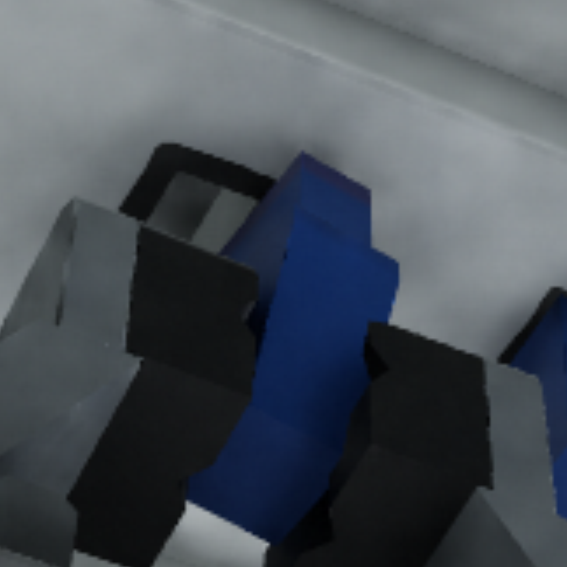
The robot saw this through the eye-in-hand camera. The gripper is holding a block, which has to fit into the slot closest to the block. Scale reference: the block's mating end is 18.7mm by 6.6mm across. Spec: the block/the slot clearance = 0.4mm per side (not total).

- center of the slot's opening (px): (170, 265)
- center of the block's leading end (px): (270, 250)
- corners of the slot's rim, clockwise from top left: (177, 168), (262, 201), (163, 357), (81, 327)
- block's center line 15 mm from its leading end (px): (265, 371)
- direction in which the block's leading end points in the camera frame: [-0.01, -0.48, 0.87]
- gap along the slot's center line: 4.1 mm
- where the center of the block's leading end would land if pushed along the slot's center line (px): (272, 215)
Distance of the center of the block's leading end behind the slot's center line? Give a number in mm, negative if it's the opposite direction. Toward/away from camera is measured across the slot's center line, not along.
-6.3
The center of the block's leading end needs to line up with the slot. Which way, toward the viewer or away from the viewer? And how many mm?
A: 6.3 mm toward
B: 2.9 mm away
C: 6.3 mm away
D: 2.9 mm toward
C
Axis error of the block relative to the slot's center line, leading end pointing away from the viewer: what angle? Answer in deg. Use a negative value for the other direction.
6
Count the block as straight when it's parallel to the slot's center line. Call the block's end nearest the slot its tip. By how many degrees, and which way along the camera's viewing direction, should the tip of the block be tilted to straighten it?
6° toward the camera
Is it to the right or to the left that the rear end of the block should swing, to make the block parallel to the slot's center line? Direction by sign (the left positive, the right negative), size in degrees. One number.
0
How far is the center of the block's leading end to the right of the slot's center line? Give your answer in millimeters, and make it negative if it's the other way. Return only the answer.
8.0
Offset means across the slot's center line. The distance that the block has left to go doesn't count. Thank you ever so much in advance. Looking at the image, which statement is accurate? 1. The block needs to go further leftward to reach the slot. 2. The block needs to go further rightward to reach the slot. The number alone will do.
1
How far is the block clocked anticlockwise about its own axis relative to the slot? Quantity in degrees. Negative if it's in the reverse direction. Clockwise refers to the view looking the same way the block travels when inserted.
-8
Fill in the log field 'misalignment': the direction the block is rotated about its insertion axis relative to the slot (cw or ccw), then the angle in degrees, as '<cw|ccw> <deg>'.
cw 8
